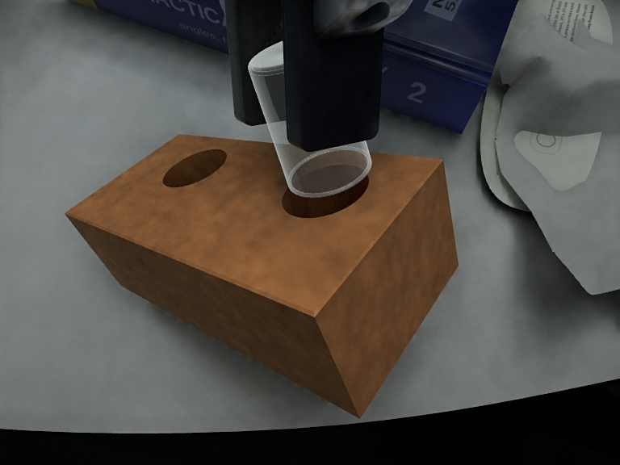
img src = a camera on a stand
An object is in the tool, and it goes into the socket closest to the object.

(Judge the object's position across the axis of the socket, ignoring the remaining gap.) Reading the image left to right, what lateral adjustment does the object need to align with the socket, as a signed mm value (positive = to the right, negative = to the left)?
-2.8 mm
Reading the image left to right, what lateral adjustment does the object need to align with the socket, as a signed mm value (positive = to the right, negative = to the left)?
-2.8 mm
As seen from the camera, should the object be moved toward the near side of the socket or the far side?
near
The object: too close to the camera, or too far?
Too far
